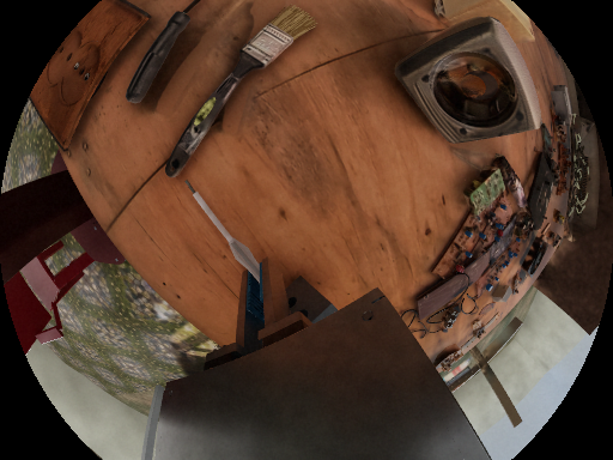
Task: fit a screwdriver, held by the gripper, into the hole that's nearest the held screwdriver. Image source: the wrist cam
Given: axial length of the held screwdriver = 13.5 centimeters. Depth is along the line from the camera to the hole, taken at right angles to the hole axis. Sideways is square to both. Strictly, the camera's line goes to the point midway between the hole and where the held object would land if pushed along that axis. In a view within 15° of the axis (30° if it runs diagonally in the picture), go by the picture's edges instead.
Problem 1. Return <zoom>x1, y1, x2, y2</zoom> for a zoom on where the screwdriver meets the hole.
<zoom>230, 250, 350, 370</zoom>
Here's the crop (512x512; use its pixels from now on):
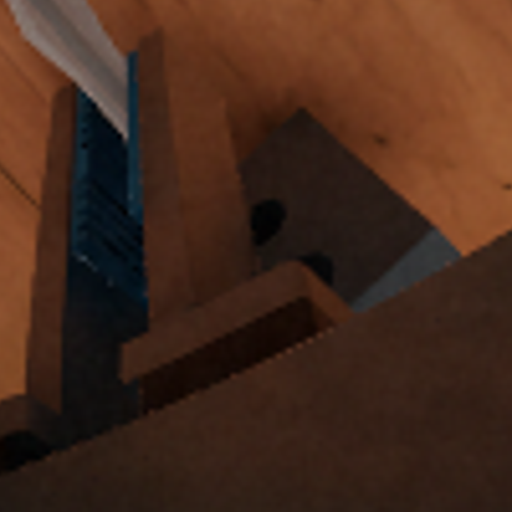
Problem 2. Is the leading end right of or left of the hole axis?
left
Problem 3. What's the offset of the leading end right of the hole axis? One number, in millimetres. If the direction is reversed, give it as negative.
-3
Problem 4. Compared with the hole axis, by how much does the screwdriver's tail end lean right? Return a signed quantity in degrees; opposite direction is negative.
2
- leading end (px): [236, 220]
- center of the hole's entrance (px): [260, 222]
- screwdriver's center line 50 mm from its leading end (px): [92, 61]
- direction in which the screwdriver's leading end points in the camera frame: [0.51, 0.77, 0.39]
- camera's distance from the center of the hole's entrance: 20.0 cm
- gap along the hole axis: 3 mm
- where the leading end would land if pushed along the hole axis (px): [244, 227]
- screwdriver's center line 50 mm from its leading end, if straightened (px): [85, 69]
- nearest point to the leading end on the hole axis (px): [253, 215]
